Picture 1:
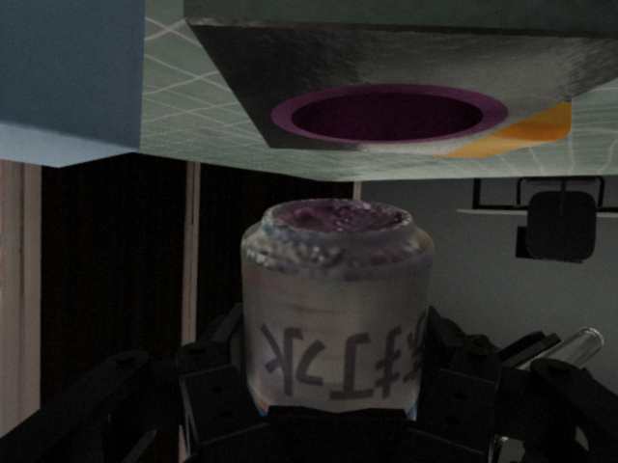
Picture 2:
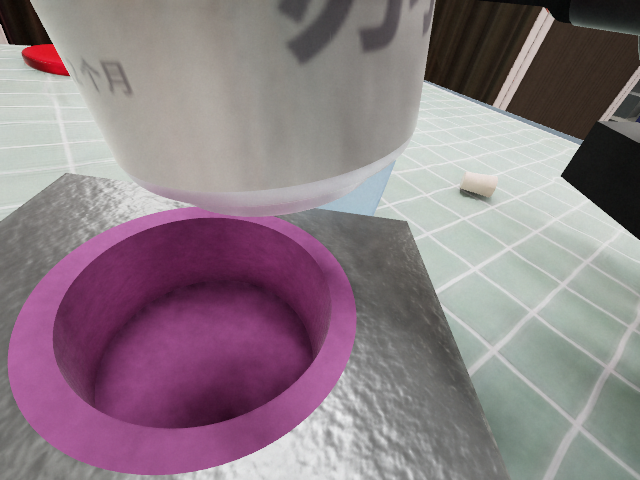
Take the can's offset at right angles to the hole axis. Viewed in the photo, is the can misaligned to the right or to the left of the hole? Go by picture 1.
Left
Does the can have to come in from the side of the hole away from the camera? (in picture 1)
No
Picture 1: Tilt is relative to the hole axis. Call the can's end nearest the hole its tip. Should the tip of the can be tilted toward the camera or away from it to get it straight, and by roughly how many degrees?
Away from the camera, 14°
